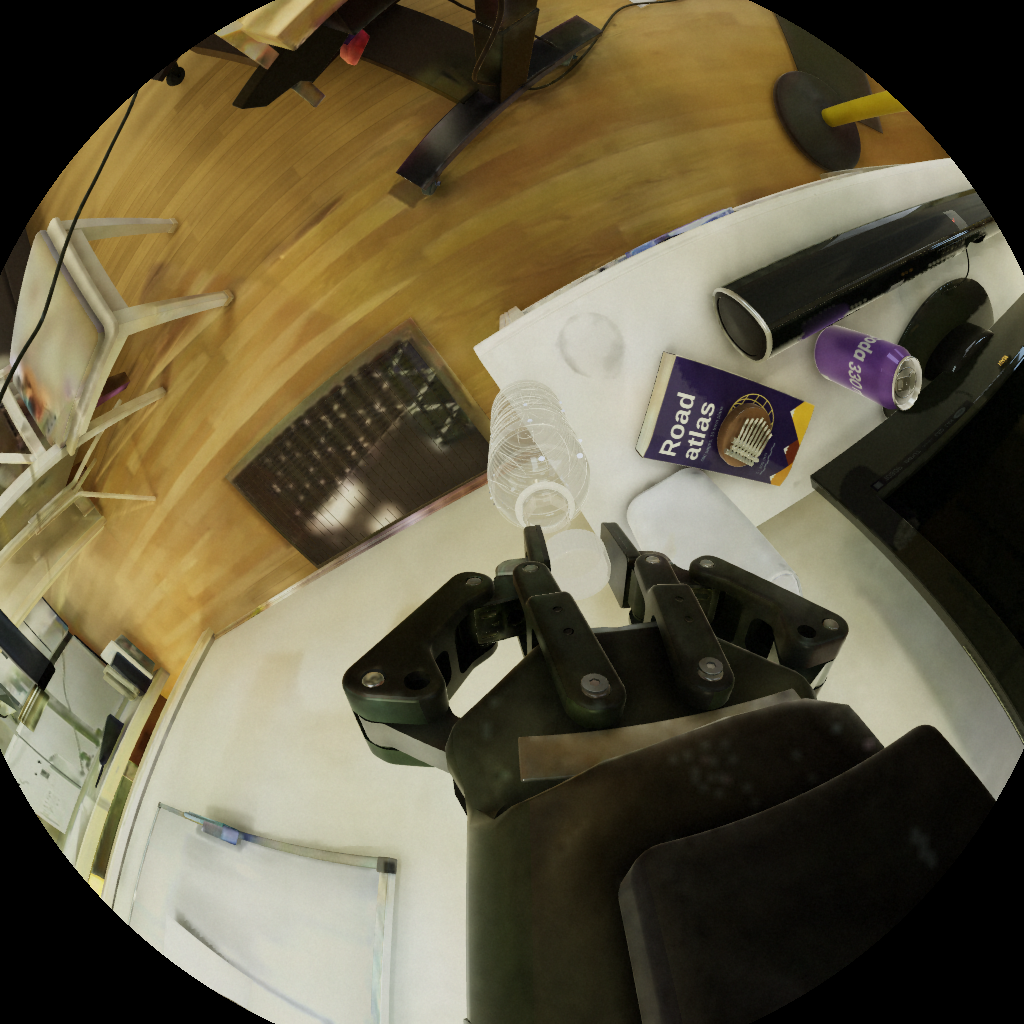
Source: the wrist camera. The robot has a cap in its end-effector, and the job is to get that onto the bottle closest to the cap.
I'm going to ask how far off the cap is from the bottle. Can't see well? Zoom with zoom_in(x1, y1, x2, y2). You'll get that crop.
zoom_in(480, 440, 630, 590)
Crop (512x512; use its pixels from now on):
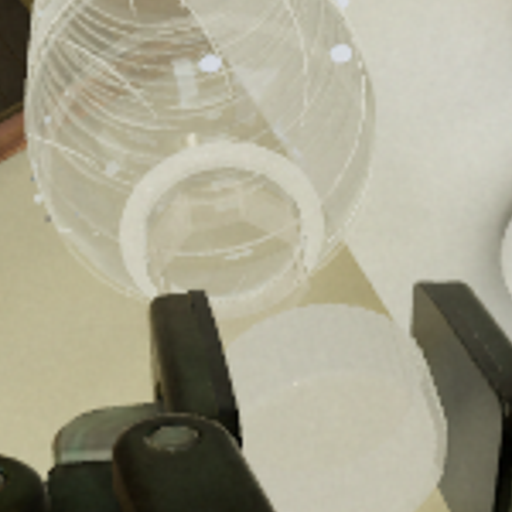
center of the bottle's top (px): x=231, y=281
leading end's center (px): x=316, y=396
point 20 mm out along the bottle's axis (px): x=246, y=363
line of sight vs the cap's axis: 40.1°
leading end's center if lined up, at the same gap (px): x=257, y=423
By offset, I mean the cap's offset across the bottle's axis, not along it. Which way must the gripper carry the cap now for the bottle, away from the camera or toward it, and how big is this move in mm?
Away from the camera, 2.3 mm.
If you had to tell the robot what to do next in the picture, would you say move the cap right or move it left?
I'd say move it left.
